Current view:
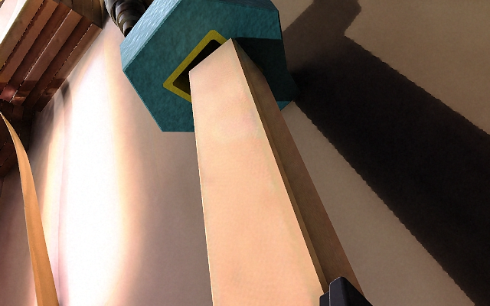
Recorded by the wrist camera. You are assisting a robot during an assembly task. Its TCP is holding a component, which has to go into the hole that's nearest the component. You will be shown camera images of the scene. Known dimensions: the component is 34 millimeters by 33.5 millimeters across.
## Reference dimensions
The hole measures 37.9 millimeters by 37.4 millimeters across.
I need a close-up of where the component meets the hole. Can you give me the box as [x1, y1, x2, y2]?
[100, 0, 380, 280]
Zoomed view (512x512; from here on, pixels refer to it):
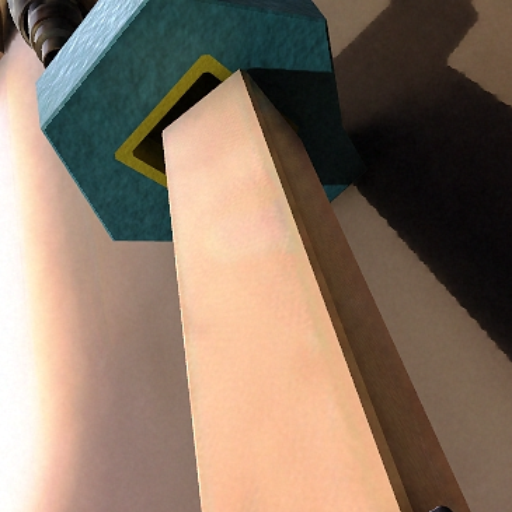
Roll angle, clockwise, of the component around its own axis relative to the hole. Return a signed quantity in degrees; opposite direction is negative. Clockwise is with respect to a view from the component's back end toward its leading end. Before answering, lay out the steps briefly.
Across its leading end, its midline runs from [194, 166] to [273, 105]
Matched to the hole, that would run from [199, 171] to [268, 100]
So it's rolled about 9° clockwise
So: 9
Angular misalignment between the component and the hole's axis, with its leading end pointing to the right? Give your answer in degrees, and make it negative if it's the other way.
4
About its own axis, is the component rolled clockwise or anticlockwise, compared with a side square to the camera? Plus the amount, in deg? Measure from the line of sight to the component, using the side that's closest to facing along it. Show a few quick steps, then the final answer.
Across its leading end, its midline runs from [194, 166] to [273, 105]
Square to the camera, that would run from [184, 150] to [282, 122]
So it's rolled about 24° anticlockwise
So: 24° anticlockwise
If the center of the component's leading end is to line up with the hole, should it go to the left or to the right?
Left
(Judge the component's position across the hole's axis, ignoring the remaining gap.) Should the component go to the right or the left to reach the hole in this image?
The left
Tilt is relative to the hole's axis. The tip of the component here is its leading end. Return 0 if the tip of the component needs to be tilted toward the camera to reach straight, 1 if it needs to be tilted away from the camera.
0
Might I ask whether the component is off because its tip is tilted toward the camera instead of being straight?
No
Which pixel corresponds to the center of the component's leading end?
[233, 136]
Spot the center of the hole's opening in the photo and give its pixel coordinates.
[209, 142]
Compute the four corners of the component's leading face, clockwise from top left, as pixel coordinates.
[159, 131], [241, 65], [302, 141], [225, 197]
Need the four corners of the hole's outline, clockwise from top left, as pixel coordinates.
[206, 69], [285, 131], [212, 202], [129, 154]
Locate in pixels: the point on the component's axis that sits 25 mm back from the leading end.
[244, 176]
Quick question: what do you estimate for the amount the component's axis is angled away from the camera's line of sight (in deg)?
29
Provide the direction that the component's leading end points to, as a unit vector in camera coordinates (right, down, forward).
[-0.17, -0.65, 0.74]
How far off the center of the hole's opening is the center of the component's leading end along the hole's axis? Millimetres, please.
3.7 mm
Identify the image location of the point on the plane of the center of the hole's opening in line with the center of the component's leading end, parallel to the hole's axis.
[230, 130]
